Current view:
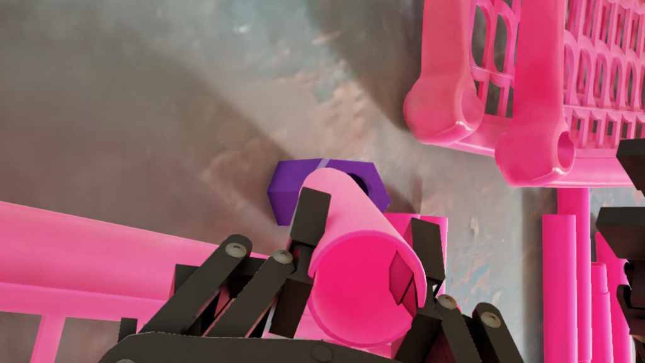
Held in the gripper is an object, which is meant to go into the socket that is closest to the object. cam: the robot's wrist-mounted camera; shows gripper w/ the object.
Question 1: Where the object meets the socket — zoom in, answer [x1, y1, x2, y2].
[210, 100, 410, 300]
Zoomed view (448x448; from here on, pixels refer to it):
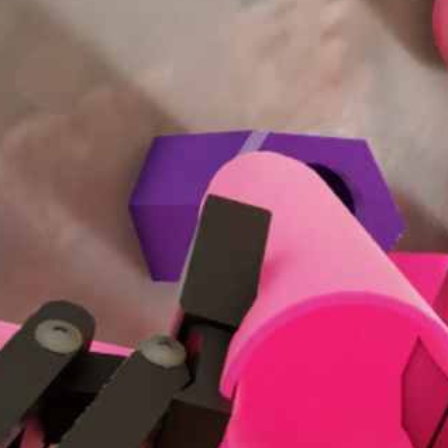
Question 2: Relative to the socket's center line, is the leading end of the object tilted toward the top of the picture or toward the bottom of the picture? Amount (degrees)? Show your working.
Leading end at (261, 208)
50 mm back along its center line: (276, 245)
If it were straight, that would be at (295, 226)
The difference has a component of 18.4 px toward the bottom of the picture
At about 6.0 px/mm, that's 18.4 / 6.0 = 3.1 mm
Its tail end leans asin(3.1 / 50) = 4° that way, so its leading end points toward the top of the picture
So: 4° up
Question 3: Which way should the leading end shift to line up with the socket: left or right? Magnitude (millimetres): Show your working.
Leading end at (261, 208), socket at (311, 220)
Gap along the axis ≈ 23.5 mm
Pushed straight in, it lands at (249, 201)
Its miss has a component of 62.4 px left
Scale that way ≈ 4.66 px/mm
Offset = 62.4 / 4.66 = 13.4 mm
So: 13.4 mm right
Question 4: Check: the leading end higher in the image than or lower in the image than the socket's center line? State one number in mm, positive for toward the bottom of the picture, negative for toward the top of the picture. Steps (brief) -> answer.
Leading end at (261, 208), socket at (311, 220)
Gap along the axis ≈ 23.5 mm
Pushed straight in, it lands at (249, 201)
Its miss has a component of 19.0 px toward the top of the picture
Scale that way ≈ 4.71 px/mm
Offset = 19.0 / 4.71 = 4.0 mm
So: -4.0
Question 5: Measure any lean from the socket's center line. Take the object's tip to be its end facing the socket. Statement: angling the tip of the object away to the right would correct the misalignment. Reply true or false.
false
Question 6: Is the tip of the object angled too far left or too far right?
Too far right
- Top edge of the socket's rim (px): (311, 163)
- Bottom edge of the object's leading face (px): (261, 265)
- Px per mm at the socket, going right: 4.6
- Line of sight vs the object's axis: 8°
